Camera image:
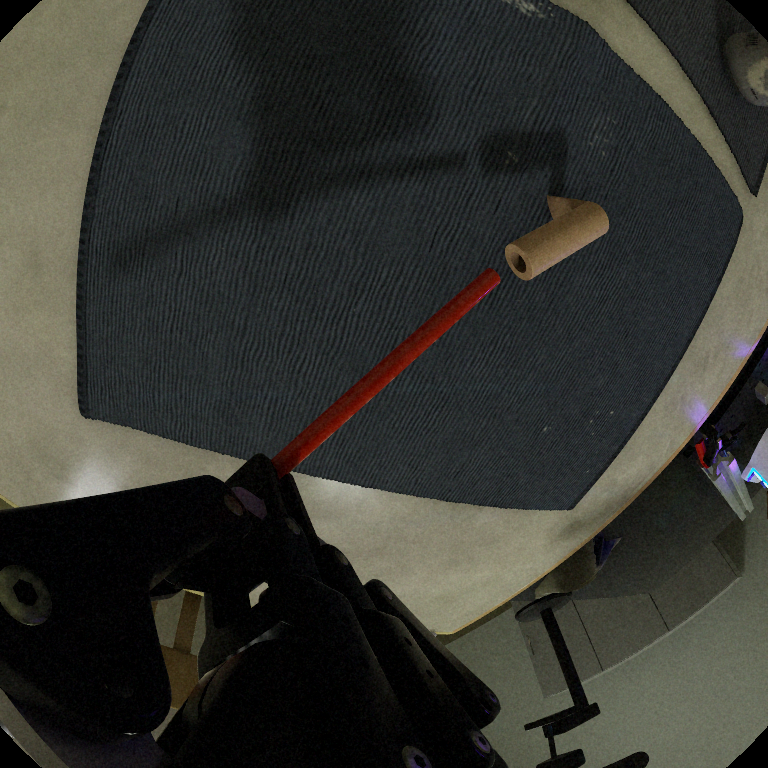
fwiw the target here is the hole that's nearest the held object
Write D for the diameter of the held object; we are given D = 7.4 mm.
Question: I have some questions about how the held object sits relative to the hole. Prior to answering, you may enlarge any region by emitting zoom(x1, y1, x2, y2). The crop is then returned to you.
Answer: zoom(450, 210, 580, 340)
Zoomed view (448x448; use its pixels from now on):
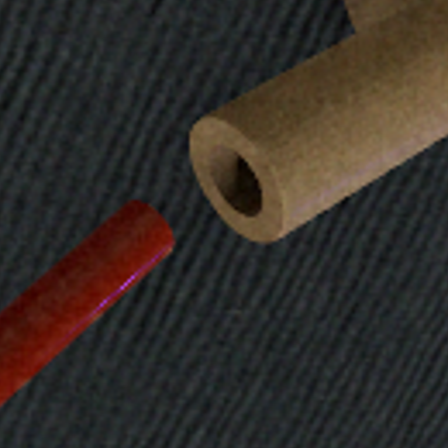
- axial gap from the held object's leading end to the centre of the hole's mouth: 12.6 mm
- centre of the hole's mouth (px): (235,181)
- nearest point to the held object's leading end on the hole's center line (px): (152,229)
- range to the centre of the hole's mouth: 14.6 cm
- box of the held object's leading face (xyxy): [123, 199, 174, 253]
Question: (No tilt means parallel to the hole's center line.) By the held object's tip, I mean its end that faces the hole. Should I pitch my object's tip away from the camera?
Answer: No.
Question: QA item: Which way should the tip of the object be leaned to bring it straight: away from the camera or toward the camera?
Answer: The tip should be leaned 7° toward the camera.
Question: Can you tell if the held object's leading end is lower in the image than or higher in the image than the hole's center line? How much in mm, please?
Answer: higher, 0.5 mm
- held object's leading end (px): (149,226)
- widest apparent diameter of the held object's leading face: 66 px
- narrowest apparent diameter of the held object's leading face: 34 px
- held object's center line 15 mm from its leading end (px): (61,304)
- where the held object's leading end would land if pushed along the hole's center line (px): (231,178)
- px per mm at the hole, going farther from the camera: 4.2
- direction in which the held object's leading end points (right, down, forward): [0.74, -0.66, 0.13]
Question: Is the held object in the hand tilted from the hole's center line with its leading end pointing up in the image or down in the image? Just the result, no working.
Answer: up
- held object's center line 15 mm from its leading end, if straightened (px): (43,290)
